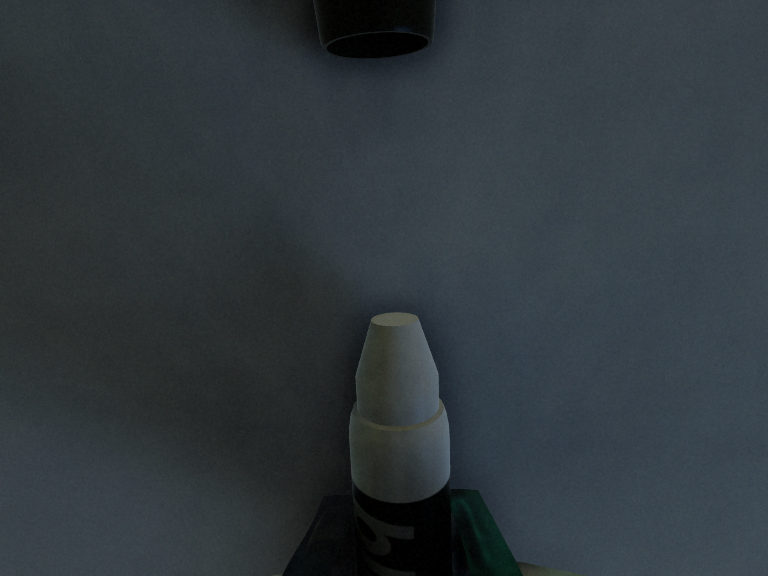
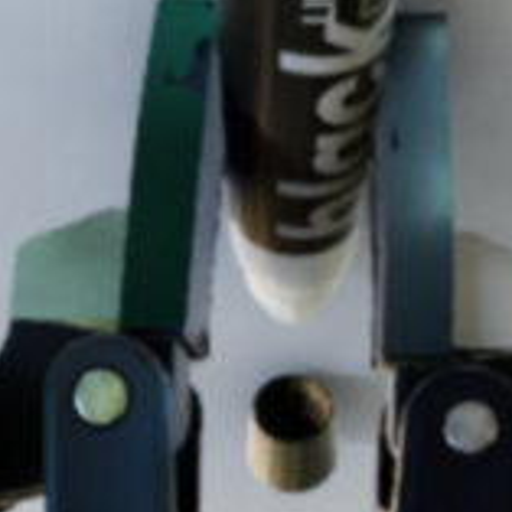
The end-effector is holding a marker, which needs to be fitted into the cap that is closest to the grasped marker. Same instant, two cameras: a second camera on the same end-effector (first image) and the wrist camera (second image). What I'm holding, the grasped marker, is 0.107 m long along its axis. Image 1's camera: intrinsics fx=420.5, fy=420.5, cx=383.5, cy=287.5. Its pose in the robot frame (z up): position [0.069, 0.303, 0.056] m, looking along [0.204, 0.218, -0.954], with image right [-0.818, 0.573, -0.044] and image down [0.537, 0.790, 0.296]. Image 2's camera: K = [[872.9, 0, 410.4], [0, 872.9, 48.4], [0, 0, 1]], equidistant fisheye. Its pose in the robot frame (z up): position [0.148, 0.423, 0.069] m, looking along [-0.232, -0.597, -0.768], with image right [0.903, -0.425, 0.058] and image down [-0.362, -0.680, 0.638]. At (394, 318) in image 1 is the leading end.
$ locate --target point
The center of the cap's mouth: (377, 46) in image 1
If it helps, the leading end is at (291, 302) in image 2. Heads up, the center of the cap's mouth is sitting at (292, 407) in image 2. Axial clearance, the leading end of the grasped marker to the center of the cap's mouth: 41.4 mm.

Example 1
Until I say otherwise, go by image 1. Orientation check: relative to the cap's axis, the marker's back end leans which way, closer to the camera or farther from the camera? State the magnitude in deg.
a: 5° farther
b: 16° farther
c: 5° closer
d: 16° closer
c

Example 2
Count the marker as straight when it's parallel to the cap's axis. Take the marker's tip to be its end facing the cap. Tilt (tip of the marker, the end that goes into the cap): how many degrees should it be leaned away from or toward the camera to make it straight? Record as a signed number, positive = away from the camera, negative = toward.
-5°

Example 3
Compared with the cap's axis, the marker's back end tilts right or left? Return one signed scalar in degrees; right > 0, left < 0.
-1

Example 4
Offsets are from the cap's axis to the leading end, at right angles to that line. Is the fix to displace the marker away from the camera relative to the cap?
Yes

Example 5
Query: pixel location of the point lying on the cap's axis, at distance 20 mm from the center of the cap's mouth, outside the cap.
(385, 188)

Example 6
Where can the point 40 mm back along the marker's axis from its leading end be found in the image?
(402, 521)

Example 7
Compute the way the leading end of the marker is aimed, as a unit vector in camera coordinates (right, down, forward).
[-0.04, -0.98, -0.21]

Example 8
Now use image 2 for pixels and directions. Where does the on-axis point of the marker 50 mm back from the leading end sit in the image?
(299, 90)

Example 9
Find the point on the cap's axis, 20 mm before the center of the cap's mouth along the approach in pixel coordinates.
(292, 357)

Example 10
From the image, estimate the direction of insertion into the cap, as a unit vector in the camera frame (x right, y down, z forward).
[-0.11, 0.77, 0.62]

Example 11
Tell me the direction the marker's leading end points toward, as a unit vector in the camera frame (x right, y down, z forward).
[-0.13, 0.71, 0.69]

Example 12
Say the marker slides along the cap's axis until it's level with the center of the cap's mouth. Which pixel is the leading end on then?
(290, 417)

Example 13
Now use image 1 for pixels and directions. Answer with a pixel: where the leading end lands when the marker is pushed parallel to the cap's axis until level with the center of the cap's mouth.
(379, 42)
